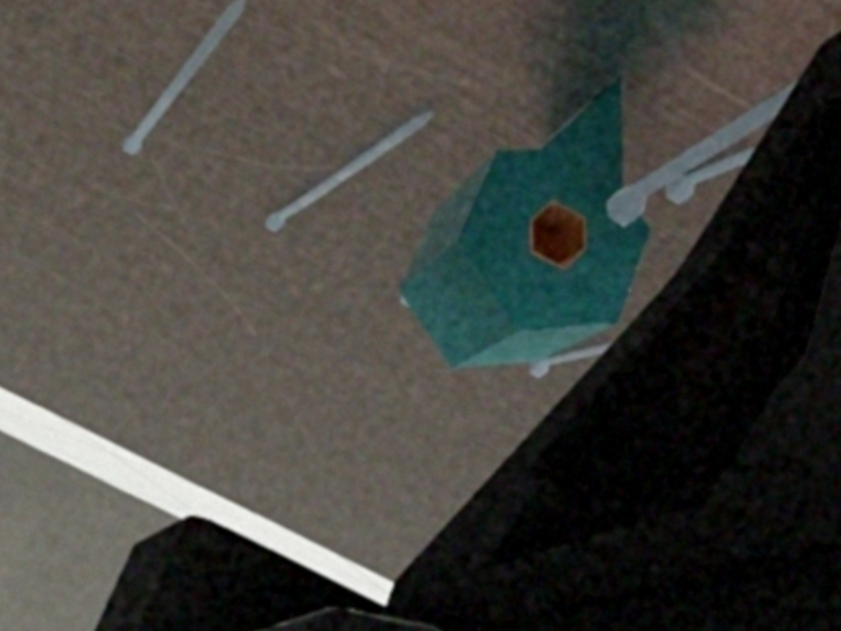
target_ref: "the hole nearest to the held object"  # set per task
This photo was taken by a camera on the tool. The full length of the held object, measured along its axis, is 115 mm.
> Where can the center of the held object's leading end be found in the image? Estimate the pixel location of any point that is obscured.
(614, 213)

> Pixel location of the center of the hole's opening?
(558, 234)

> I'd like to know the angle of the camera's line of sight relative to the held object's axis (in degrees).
42

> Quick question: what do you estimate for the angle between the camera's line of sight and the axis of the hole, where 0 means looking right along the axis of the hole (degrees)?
24

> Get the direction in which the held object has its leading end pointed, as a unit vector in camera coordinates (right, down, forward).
[-0.52, 0.48, 0.71]

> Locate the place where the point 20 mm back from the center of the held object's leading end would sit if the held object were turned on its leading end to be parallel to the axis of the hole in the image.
(674, 173)

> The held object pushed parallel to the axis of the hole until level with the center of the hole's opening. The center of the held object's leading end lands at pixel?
(556, 251)

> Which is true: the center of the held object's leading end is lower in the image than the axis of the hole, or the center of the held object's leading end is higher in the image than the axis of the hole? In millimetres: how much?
2.7 mm lower

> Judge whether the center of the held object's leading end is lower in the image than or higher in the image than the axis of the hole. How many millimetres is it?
2.7 mm lower

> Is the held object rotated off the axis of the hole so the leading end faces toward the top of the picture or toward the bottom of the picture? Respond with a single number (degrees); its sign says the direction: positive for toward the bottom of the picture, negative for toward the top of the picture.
8

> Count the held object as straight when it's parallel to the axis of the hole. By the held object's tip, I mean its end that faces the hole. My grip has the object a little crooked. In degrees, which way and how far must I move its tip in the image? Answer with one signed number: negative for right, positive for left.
-13°

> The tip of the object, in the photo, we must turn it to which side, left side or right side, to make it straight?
right
